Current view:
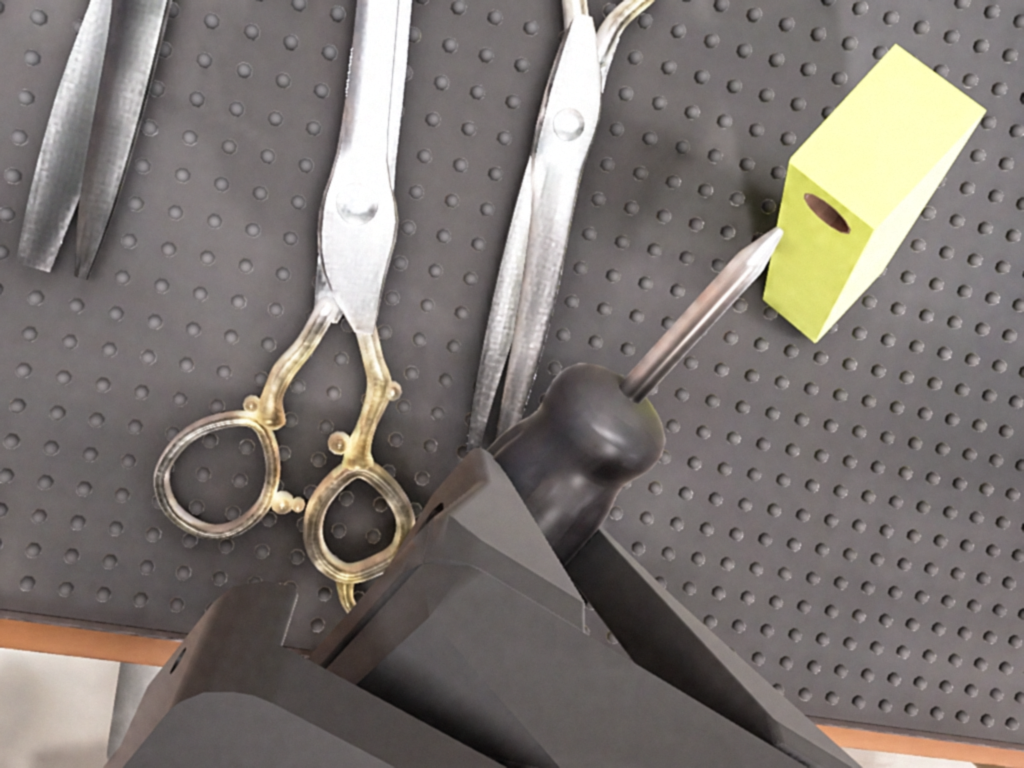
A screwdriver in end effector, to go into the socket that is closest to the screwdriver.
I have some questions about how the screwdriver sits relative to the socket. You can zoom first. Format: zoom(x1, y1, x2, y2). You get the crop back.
zoom(610, 50, 910, 350)
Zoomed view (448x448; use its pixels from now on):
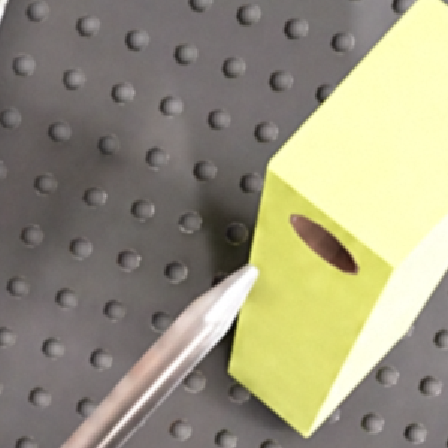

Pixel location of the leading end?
(255, 266)

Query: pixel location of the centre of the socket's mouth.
(323, 244)

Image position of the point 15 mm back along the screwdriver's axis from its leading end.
(159, 371)

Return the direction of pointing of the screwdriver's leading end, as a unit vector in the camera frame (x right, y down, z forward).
[0.60, -0.70, -0.38]

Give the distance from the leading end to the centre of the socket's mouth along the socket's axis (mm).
5.4

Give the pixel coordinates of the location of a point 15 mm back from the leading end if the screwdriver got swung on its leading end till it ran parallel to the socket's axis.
(158, 371)

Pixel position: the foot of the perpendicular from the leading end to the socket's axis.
(287, 283)

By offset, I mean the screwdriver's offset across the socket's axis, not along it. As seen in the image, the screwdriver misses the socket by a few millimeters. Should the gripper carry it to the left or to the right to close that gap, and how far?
To the right, 3.7 mm

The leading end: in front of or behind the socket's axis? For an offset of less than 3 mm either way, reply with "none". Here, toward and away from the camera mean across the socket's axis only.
Behind

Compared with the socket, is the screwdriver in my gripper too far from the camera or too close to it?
It's too far from the camera.

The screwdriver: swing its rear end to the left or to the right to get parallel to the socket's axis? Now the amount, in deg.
0°

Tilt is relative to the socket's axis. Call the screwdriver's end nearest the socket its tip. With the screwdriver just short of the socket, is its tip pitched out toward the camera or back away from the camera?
Out toward the camera

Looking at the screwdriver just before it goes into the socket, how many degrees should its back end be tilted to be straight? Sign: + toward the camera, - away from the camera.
+20°
